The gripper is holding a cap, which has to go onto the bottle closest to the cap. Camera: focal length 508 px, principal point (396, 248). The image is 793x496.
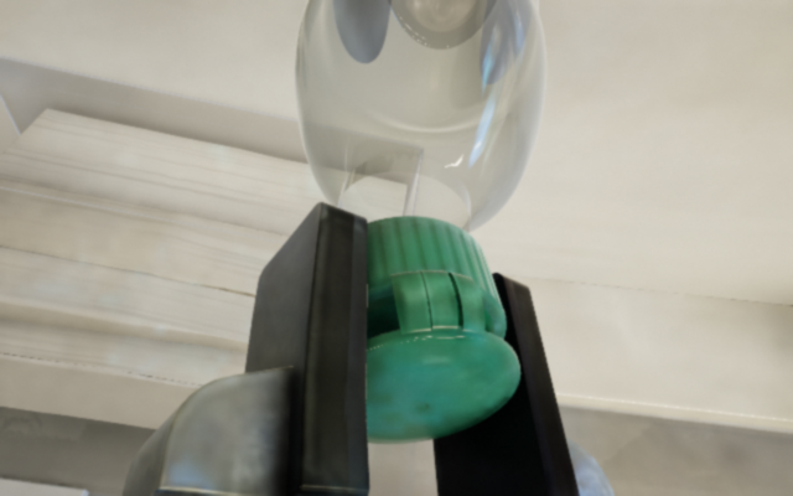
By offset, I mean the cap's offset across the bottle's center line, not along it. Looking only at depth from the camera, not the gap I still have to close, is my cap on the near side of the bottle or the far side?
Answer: It's on the far side.
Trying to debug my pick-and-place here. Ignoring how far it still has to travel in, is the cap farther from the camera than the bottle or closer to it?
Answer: Farther
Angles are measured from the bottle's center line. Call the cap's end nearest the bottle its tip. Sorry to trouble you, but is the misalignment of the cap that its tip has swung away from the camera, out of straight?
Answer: Yes
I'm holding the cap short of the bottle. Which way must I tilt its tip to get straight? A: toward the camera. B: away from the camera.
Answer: A
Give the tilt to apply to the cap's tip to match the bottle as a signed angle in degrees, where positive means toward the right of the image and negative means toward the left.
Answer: +14°
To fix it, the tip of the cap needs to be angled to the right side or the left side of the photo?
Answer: It needs to be angled to the right side.
